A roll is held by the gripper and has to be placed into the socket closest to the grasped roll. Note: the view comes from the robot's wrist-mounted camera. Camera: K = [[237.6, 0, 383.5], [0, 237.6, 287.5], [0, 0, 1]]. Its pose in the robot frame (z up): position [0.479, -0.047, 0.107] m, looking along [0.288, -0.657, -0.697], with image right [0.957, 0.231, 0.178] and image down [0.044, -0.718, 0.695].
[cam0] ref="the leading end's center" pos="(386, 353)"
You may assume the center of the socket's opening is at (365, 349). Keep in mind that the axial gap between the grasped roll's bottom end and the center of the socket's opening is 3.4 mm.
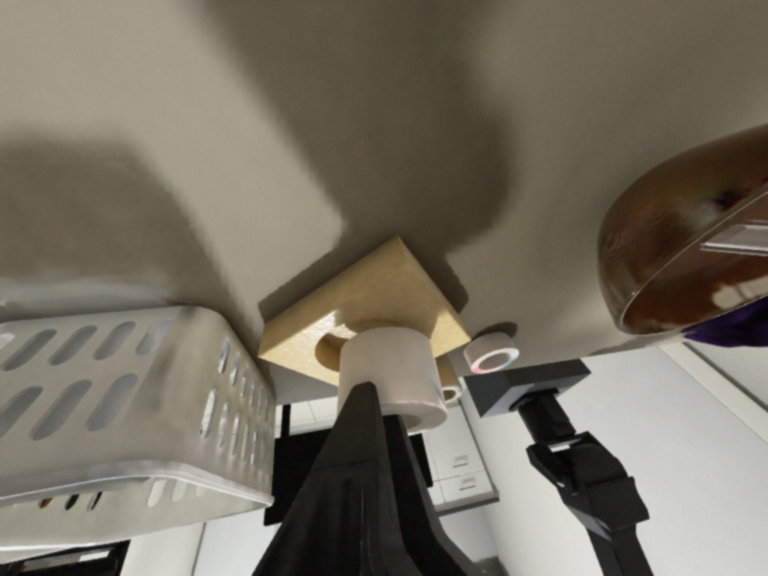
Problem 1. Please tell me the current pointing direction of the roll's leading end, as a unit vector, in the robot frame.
[0.11, 0.03, -0.99]

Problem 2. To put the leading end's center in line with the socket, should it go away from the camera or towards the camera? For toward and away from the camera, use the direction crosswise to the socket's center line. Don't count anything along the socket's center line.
towards

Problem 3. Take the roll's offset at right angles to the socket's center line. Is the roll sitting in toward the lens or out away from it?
out

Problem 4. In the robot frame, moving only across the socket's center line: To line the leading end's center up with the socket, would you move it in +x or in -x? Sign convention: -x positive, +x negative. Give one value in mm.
13.7

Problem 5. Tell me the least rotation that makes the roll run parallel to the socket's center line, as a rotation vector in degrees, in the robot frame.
[-2, 6, 0]

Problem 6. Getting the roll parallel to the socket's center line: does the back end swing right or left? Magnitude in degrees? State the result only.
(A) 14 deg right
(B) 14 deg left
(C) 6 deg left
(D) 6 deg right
D

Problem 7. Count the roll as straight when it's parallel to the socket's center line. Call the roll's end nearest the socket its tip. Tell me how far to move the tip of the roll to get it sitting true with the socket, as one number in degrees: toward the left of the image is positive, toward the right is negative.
6°

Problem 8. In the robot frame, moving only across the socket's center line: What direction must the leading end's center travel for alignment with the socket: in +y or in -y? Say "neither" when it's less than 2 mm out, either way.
neither

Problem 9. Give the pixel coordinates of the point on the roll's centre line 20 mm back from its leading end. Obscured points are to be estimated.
(389, 383)

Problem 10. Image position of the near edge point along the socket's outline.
(358, 319)

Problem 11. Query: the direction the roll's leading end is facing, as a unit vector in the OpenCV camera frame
[-0.07, -0.71, 0.70]

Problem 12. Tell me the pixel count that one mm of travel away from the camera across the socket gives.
0.8

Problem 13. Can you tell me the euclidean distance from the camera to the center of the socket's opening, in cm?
16.1 cm

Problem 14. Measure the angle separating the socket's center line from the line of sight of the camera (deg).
59

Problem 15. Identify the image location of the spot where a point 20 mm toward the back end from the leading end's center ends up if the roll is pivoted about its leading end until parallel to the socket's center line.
(392, 382)

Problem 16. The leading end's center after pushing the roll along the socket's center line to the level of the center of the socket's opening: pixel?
(385, 349)
